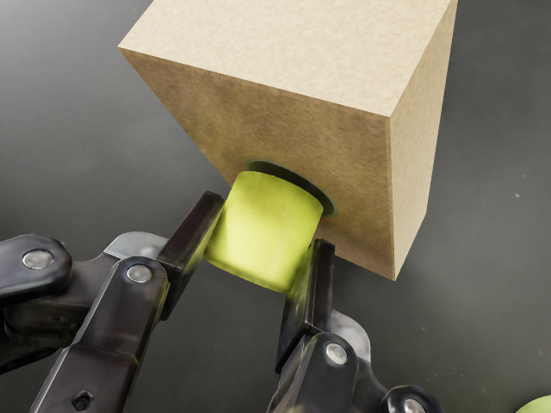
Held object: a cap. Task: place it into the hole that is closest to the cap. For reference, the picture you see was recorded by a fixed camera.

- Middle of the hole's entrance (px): (290, 189)
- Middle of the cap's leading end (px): (280, 193)
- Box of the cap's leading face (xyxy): [237, 170, 323, 214]
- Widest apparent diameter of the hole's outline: 97 px
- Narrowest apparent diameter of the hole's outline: 30 px
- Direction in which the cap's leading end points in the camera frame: [0.38, -0.89, 0.25]
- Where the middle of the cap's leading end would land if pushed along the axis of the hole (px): (283, 188)
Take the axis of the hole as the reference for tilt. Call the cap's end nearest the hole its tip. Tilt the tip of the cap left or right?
Right
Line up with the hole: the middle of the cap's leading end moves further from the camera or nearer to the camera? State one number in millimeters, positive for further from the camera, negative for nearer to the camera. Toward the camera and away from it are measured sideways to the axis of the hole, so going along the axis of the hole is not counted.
-2.4
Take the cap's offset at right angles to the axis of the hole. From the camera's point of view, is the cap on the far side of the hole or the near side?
The far side
